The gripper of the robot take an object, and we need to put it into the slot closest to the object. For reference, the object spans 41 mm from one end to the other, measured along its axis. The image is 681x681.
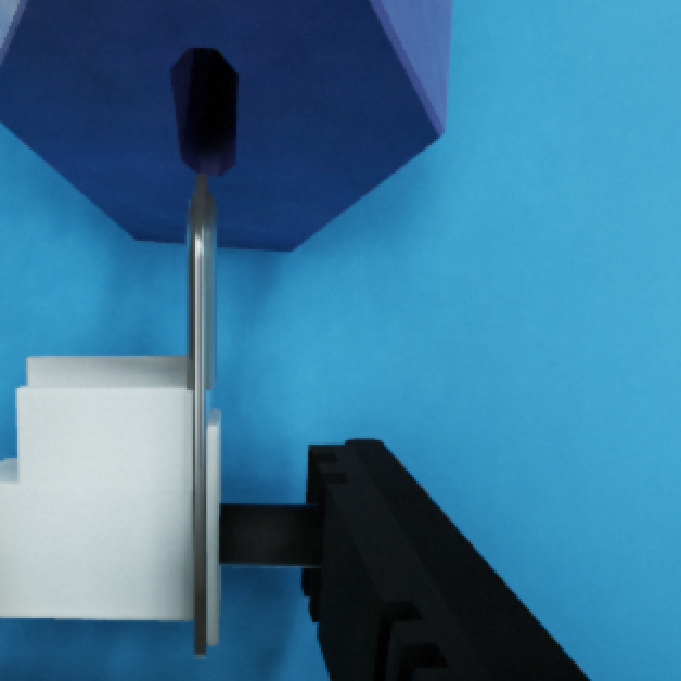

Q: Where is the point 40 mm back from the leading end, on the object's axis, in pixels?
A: (203,613)
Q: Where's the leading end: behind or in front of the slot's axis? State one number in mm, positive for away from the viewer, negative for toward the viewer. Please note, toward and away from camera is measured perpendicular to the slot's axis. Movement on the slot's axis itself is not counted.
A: 2
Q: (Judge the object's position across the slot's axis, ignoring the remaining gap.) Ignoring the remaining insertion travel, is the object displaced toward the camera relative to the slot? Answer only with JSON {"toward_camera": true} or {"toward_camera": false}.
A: {"toward_camera": false}
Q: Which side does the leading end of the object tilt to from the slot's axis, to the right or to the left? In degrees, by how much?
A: left, 6 deg
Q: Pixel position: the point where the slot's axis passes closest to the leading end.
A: (201,163)
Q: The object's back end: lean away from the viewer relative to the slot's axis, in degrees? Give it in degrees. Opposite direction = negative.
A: 13
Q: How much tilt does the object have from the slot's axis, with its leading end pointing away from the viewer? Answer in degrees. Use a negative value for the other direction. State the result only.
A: -13
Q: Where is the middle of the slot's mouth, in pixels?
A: (206,122)
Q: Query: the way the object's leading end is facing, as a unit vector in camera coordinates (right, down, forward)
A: [0.00, -1.00, -0.09]
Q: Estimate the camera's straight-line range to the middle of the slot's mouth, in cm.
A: 6.5 cm
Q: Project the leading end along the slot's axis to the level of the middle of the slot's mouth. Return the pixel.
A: (206,136)
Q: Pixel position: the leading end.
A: (202,176)
